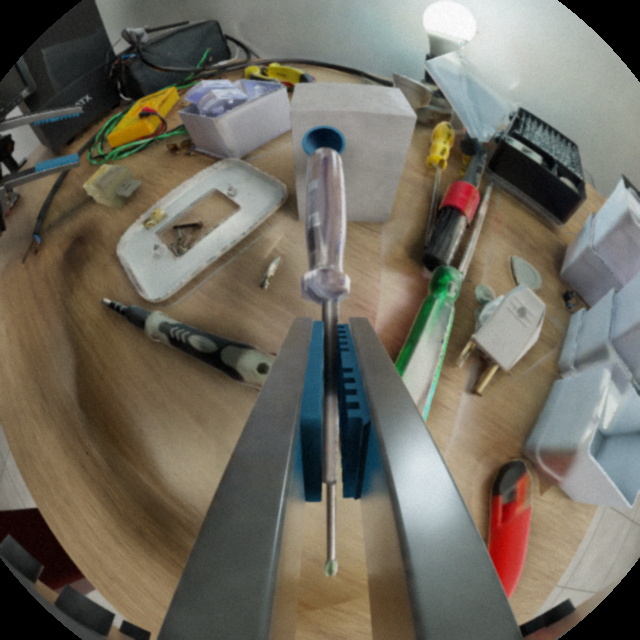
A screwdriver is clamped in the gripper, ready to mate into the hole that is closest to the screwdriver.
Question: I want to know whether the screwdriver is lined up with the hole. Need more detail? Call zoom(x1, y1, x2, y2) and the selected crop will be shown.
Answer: zoom(200, 70, 390, 260)
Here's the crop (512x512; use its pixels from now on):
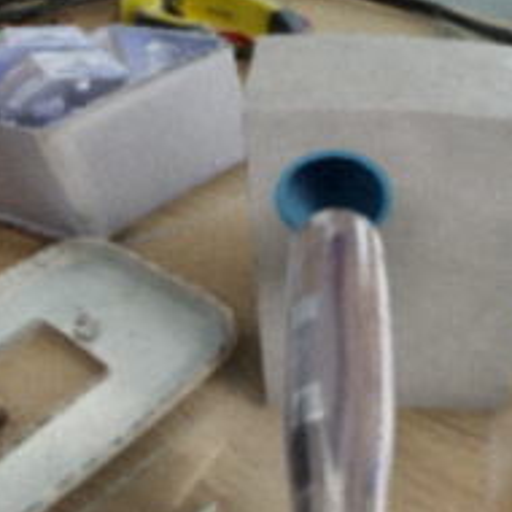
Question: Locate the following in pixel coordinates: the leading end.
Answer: (336, 235)
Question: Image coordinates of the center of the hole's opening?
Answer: (333, 198)
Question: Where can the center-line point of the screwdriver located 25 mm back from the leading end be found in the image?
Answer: (337, 318)
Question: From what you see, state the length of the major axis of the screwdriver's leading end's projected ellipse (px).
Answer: 78
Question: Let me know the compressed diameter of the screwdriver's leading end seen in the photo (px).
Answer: 61
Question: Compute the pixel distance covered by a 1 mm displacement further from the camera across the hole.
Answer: 4.2
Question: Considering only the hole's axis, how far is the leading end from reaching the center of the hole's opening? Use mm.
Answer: 7.1 mm
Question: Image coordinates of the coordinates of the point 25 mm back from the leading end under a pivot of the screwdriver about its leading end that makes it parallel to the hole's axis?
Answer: (338, 317)
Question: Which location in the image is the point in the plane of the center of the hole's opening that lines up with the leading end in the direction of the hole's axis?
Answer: (335, 215)
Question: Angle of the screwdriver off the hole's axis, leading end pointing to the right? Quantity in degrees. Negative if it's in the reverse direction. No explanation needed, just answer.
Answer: 0
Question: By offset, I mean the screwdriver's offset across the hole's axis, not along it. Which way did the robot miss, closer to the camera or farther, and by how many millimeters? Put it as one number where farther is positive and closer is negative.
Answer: +4.2 mm
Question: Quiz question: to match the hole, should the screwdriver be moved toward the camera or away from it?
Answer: Toward it
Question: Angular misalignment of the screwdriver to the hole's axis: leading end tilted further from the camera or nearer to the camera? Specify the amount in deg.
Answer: 0 degrees
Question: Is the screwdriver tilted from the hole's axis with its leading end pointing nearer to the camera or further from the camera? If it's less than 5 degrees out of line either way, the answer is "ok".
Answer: ok
